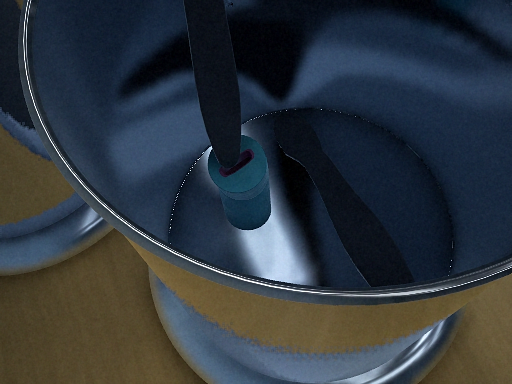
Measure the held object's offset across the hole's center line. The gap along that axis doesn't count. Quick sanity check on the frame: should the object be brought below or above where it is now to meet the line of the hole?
Above

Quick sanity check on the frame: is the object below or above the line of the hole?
Below

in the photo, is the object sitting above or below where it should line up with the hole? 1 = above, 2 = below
2

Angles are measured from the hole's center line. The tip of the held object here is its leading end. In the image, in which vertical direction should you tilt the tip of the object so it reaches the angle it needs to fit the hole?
Up

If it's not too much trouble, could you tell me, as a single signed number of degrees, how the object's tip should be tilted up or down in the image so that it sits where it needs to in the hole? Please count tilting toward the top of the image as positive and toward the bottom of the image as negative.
+28°

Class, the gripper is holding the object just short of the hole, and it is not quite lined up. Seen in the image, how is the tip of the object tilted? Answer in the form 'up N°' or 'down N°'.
down 28°

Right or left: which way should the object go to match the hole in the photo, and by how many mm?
Right, 2.0 mm

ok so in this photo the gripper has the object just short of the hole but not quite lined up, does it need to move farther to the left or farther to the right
farther to the right

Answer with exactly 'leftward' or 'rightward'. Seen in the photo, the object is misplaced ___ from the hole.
leftward
